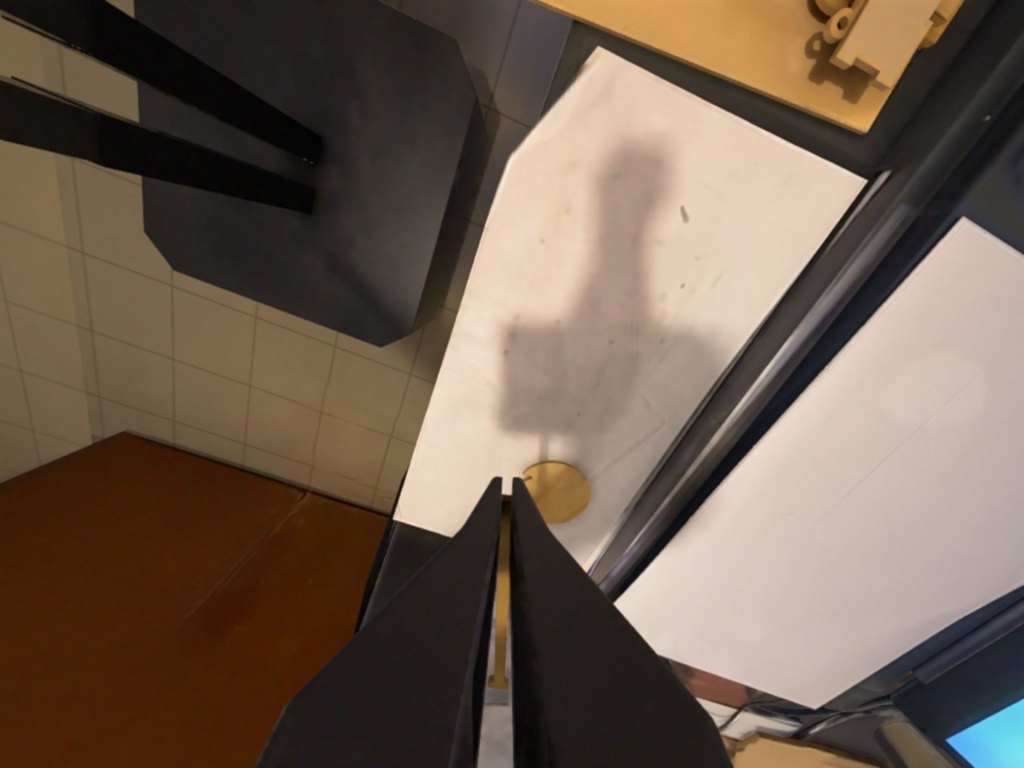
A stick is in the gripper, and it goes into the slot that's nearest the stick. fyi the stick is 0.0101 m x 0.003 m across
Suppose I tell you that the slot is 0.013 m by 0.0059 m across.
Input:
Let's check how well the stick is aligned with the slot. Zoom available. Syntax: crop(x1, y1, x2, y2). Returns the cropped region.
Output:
crop(440, 610, 550, 720)
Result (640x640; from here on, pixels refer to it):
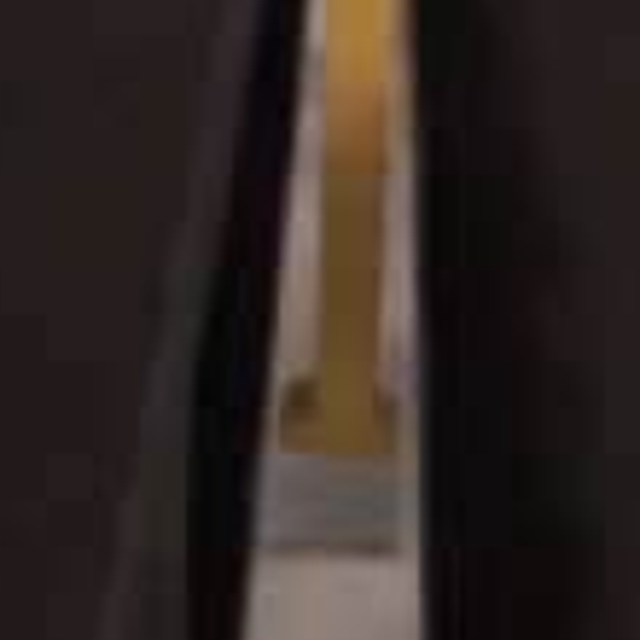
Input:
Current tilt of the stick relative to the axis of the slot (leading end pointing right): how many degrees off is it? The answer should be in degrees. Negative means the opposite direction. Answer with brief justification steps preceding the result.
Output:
Leading end at (340, 437)
50 mm back along its center line: (353, 38)
If it were straight, that would be at (364, 39)
The difference has a component of 11.2 px left
At about 13.86 px/mm, that's 11.2 / 13.86 = 0.8 mm
Its tail end leans asin(0.8 / 50) = 1° that way, so its leading end points right
=> +1
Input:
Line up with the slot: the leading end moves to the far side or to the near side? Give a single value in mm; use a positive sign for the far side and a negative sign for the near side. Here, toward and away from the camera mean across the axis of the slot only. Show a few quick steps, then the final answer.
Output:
Leading end at (340, 437), slot at (329, 511)
Gap along the axis ≈ 21.3 mm
Pushed straight in, it lands at (331, 577)
Its miss has a component of 66.5 px to the near side
Scale that way ≈ 15.13 px/mm
Offset = 66.5 / 15.13 = 4.4 mm
=> +4.4
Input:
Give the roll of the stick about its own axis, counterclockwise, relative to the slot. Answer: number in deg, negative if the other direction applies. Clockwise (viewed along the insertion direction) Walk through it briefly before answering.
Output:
Across its leading end, its midline runs from (280, 428) to (400, 446)
Matched to the slot, that would run from (279, 436) to (400, 438)
So it's rolled about 6° clockwise
=> -6
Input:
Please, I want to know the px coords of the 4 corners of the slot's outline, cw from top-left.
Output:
(258, 466), (402, 470), (401, 556), (253, 553)
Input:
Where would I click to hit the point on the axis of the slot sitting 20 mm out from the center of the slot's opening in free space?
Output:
(336, 379)
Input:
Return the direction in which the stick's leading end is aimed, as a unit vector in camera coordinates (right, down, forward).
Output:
[-0.04, 0.93, 0.36]
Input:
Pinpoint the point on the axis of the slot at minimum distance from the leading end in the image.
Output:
(337, 370)
